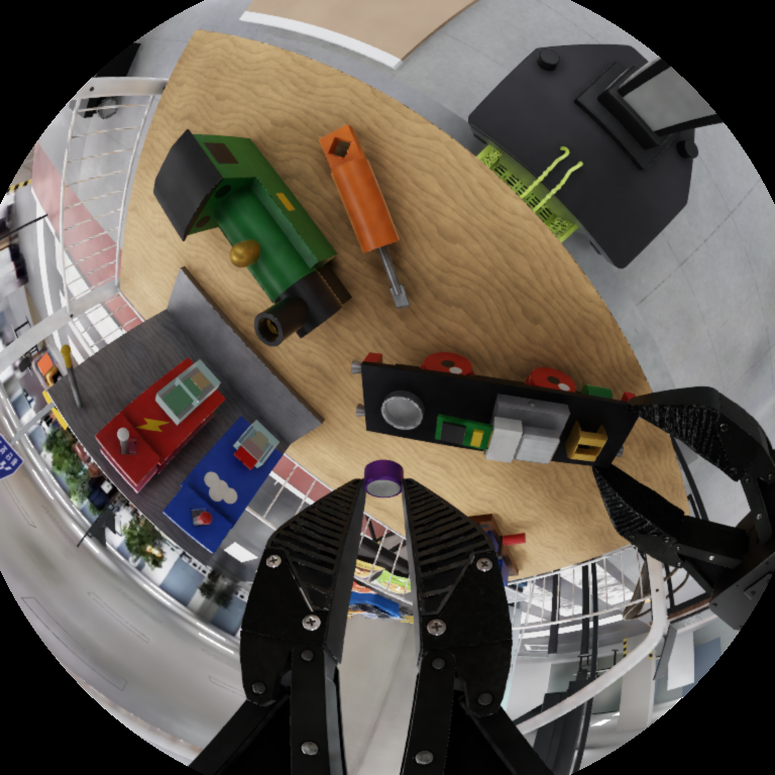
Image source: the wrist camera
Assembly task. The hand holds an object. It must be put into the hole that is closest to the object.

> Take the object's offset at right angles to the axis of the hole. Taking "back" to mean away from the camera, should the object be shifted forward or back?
forward
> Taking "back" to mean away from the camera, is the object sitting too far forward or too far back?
too far back
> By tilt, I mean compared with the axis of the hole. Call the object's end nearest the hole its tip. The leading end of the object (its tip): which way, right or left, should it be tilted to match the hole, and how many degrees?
Right, 16.7°
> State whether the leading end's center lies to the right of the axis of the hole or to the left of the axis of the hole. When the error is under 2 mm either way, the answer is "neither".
right
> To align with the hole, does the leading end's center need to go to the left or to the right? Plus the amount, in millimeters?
2.5 mm left
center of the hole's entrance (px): x=401, y=413
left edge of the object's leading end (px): x=364, y=467
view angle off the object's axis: 55.3°
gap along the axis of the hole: 36.2 mm
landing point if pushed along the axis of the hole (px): x=403, y=420
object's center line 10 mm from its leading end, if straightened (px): x=377, y=487
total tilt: 16.7°
